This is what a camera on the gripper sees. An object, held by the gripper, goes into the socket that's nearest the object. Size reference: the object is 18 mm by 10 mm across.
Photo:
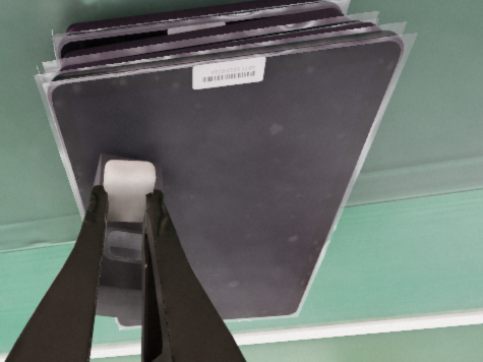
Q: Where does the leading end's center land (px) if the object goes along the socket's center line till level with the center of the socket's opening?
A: [115, 238]
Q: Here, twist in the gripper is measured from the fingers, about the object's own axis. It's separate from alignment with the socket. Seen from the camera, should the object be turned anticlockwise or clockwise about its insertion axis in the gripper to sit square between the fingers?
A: Clockwise
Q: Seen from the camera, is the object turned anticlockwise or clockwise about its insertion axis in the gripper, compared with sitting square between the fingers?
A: Anticlockwise
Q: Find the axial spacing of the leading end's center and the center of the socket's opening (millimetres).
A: 16
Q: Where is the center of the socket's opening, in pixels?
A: [132, 245]
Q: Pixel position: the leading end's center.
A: [123, 215]
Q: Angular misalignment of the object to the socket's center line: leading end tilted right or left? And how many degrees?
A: 7.8° right
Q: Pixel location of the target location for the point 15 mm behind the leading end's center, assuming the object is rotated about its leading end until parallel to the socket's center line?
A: [133, 189]
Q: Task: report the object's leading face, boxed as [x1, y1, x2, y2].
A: [102, 206, 145, 224]
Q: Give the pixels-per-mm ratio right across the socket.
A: 2.3
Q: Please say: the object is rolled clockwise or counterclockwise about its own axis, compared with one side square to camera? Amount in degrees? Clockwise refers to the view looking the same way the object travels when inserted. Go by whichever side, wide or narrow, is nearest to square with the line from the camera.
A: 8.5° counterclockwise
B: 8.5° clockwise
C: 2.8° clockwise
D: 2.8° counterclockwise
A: A
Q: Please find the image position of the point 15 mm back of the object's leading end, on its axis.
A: [127, 188]
